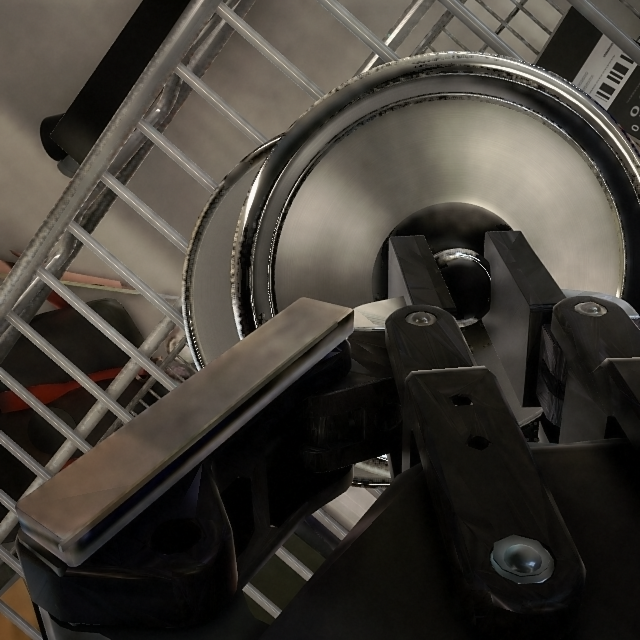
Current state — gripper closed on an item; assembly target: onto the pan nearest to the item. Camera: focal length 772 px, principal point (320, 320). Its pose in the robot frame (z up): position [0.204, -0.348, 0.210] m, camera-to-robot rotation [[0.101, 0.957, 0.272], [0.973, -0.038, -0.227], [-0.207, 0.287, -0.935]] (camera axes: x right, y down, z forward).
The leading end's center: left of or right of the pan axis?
right

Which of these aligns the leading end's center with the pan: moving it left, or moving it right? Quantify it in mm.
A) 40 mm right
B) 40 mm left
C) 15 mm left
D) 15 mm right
C

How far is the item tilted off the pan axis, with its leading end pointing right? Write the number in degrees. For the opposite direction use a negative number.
-12

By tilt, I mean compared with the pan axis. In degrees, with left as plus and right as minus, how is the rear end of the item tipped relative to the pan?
-12°

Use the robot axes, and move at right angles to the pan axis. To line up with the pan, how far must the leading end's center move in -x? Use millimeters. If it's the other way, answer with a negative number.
-11

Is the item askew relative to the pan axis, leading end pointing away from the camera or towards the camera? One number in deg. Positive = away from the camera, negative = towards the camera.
8

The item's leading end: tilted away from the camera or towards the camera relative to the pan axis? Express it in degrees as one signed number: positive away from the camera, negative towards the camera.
8

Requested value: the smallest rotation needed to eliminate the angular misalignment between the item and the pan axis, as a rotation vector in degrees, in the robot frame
[14, 2, 0]

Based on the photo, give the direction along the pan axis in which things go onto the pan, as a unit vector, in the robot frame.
[0.00, 0.00, -1.00]

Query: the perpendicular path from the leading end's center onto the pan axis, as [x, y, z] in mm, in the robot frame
[11.3, -22.3, 0.0]

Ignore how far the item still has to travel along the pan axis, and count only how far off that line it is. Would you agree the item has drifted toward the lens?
Yes

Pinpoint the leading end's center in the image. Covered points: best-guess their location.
(447, 278)

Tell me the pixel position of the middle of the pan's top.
(362, 316)

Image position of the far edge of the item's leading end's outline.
(383, 443)

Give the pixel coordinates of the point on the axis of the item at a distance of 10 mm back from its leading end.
(456, 287)

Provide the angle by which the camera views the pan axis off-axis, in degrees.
19 deg

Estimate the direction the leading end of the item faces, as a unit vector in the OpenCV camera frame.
[-0.04, -0.24, 0.97]

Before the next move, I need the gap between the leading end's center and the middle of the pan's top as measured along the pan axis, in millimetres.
11 mm

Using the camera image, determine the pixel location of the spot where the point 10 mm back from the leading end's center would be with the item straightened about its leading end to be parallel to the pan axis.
(444, 289)

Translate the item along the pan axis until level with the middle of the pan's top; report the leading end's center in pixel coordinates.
(449, 267)
